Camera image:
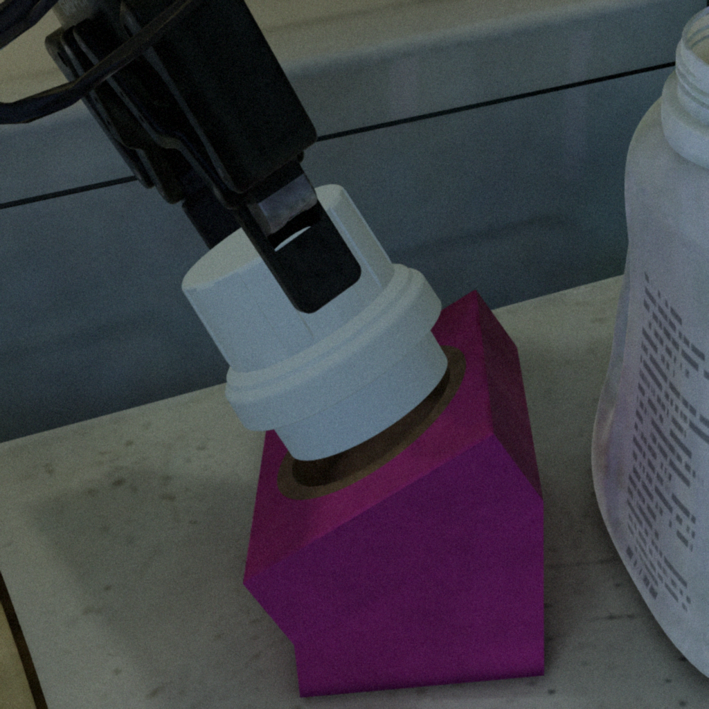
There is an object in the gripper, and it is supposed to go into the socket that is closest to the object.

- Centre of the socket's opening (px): x=370, y=420
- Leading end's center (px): x=368, y=405
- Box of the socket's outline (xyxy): [292, 357, 450, 486]
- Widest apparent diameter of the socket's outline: 191 px
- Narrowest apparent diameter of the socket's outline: 69 px
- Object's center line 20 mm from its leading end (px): x=335, y=353
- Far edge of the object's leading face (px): x=351, y=384
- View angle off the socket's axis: 69°
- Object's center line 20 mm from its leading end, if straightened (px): x=332, y=357
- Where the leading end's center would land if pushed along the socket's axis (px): x=374, y=414
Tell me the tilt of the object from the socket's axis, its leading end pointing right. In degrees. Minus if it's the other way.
-5
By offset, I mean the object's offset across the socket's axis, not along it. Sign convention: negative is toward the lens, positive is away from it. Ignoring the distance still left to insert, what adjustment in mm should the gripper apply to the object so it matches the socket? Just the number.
-1.7
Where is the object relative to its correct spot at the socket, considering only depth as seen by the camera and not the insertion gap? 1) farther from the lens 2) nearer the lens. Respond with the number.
1
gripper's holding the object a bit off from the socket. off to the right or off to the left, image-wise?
to the right
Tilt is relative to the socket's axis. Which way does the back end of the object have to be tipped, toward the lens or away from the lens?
Toward the lens
